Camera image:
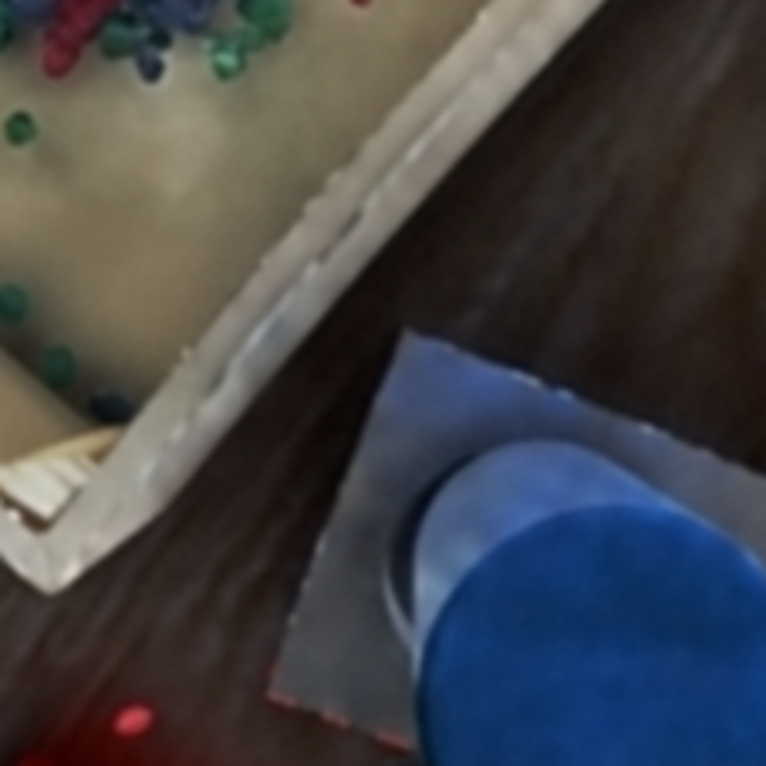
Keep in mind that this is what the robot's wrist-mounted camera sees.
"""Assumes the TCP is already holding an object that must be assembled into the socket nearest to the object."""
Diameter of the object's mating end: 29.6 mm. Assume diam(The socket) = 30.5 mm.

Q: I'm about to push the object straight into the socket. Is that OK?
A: Not yet. Shift the object 3.0 mm left and 1.9 mm toward the bottom of the picture. Then slide it straight in.

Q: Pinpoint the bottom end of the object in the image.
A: (539, 565)

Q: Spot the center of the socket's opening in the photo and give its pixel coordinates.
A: (512, 577)

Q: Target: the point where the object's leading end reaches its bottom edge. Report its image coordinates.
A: (539, 686)

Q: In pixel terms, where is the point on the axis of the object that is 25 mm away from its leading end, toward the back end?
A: (564, 607)

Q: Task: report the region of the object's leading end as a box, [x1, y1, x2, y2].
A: [414, 440, 662, 685]

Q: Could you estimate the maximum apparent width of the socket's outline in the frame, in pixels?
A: 254

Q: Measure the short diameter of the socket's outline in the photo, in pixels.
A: 248

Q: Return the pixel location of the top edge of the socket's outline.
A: (512, 449)

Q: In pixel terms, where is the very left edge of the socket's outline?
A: (384, 579)

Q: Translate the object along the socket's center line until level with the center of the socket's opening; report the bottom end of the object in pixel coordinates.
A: (537, 561)

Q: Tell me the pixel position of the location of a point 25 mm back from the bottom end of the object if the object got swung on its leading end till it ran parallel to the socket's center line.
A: (565, 610)
